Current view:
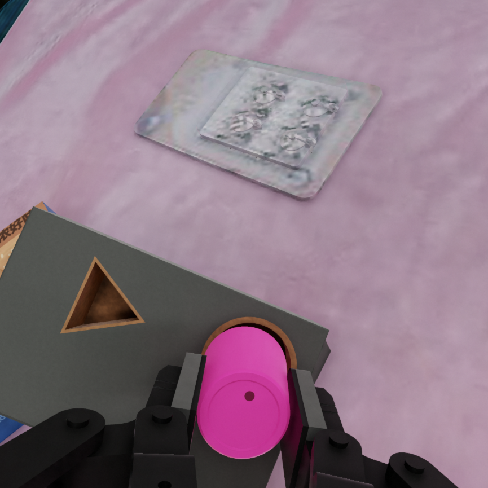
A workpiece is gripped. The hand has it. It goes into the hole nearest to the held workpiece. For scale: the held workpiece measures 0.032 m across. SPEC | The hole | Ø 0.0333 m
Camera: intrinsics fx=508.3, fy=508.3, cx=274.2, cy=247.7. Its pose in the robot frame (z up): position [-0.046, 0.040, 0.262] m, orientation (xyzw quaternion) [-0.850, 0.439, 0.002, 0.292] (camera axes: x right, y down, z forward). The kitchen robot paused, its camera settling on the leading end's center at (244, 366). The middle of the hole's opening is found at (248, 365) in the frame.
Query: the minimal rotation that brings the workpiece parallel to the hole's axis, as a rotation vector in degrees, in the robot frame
[-5, 5, 2]
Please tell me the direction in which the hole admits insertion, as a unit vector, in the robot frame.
[0.17, 0.52, -0.84]
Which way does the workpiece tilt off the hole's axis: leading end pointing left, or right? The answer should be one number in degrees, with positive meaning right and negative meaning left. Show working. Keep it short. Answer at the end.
Leading end at (244, 366)
30 mm back along its center line: (246, 395)
If it were straight, that would be at (245, 383)
The difference has a component of 1.0 px right
At about 3.1 px/mm, that's 1.0 / 3.1 = 0.3 mm
Its rear end leans asin(0.3 / 30) = 1° that way, so its leading end points left
=> -1
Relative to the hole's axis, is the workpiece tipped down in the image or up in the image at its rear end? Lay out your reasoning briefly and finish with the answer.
Leading end at (244, 366)
30 mm back along its center line: (246, 395)
If it were straight, that would be at (245, 383)
The difference has a component of 12.7 px down in the image
At about 3.13 px/mm, that's 12.7 / 3.13 = 4.1 mm
Its rear end leans asin(4.1 / 30) = 8° that way, so its leading end points up in the image
=> down
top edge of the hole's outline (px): (248, 322)
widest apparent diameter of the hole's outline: 85 px
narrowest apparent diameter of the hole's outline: 84 px
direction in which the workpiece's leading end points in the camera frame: [-0.08, -0.08, 0.99]
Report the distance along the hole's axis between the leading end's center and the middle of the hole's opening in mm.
Can't tell exactly from nearly end-on: about 0 to 12 mm. A look from the side would help.
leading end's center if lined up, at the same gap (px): (248, 367)
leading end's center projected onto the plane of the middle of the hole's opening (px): (244, 364)
